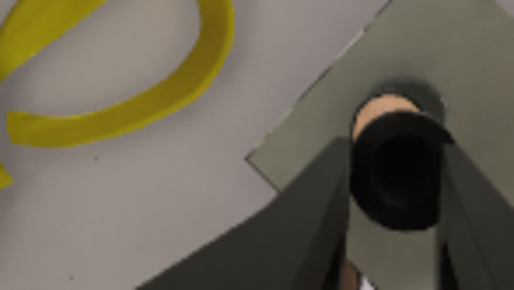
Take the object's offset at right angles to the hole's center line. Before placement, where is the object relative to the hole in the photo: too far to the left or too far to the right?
It's too far to the left.
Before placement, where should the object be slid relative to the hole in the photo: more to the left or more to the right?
It should be slid more to the right.
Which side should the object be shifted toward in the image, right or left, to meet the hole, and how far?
Right, 3.5 mm
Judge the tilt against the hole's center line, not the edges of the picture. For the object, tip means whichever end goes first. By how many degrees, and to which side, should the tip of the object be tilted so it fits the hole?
2° to the right
